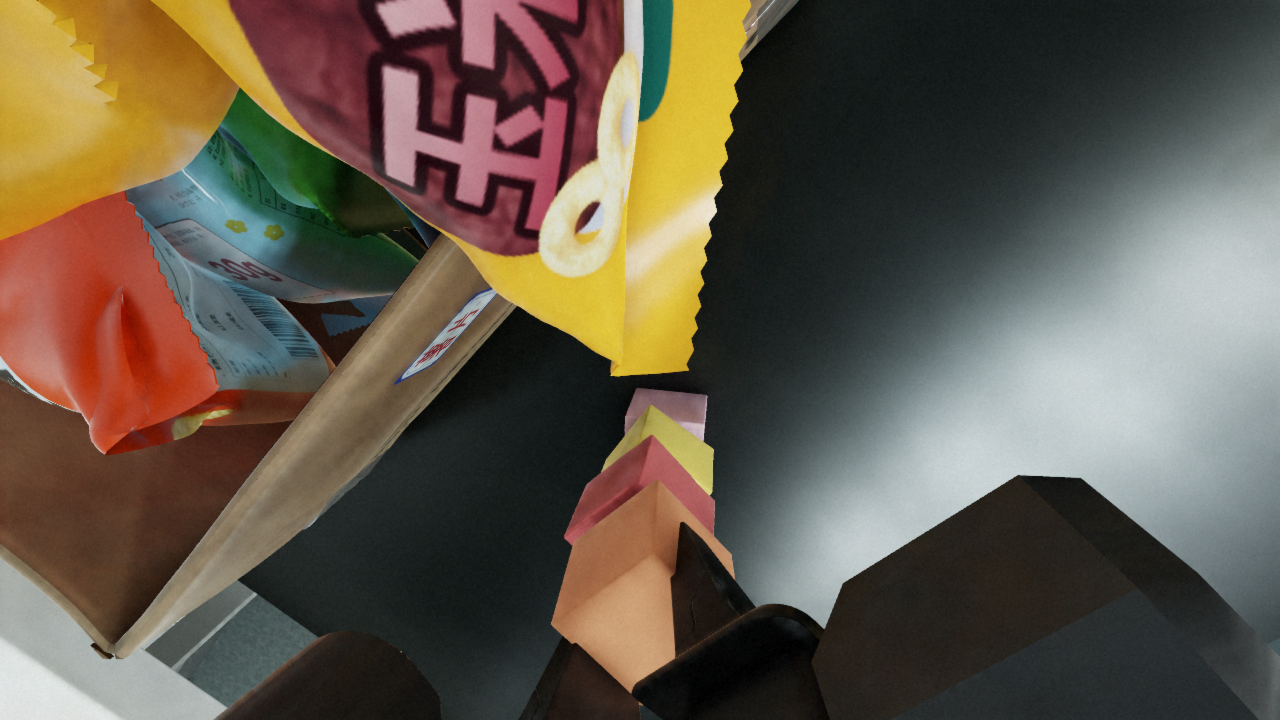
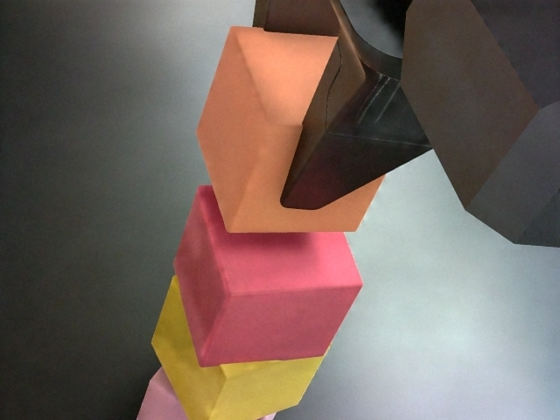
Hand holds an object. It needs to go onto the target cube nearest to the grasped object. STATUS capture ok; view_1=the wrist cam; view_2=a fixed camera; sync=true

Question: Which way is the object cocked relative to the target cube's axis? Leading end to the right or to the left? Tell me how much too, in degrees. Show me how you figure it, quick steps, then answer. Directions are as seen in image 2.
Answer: Leading end at (274,182)
30 mm back along its center line: (311,92)
If it were straight, that would be at (308,97)
The difference has a component of 1.2 px to the right
At about 4.28 px/mm, that's 1.2 / 4.28 = 0.3 mm
Its back end leans asin(0.3 / 30) = 1° that way, so its leading end points to the left
Answer: 1 degree left
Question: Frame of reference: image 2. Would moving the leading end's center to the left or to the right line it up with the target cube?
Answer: Right
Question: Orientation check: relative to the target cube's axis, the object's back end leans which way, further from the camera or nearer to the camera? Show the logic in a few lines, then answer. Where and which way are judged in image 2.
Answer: If it were straight, the object would be seen about 45° from end-on
It's seen about 49° from end-on
Its back end leans 49 - 45 = 4° further from the camera, so its leading end points nearer to the camera
Answer: Further
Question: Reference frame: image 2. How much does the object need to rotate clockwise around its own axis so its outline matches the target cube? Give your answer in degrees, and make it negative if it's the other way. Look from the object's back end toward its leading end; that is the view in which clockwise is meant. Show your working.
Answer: Across its leading end, its midline runs from (209,180) to (335,183)
Matched to the target cube, that would run from (209,181) to (335,182)
So it's rolled about 1° clockwise
Answer: -1
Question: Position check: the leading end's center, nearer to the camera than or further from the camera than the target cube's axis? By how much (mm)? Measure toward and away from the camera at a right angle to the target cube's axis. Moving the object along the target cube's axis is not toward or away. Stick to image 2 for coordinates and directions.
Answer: 7.5 mm further
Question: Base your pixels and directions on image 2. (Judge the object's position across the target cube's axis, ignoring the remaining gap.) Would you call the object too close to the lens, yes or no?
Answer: No
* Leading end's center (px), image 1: (652,547)
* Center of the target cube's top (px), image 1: (636,548)
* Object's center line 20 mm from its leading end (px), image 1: (649,592)
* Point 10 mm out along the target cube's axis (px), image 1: (631,568)
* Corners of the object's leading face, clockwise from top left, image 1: (572,540), (657,476), (732,553), (647,611)
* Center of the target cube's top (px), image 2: (280,233)
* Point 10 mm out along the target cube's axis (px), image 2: (291,208)
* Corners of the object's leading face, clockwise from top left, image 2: (194,132), (316,136), (356,233), (226,234)
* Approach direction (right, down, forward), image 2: [-0.27, 0.63, 0.73]
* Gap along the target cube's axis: 9.0 mm
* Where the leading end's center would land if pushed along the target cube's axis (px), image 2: (265,204)
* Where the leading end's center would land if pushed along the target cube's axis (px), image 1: (655,530)
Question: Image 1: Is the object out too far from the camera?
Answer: No
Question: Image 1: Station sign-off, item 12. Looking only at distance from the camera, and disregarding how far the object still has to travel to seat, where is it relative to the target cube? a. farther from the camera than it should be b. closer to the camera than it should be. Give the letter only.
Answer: b
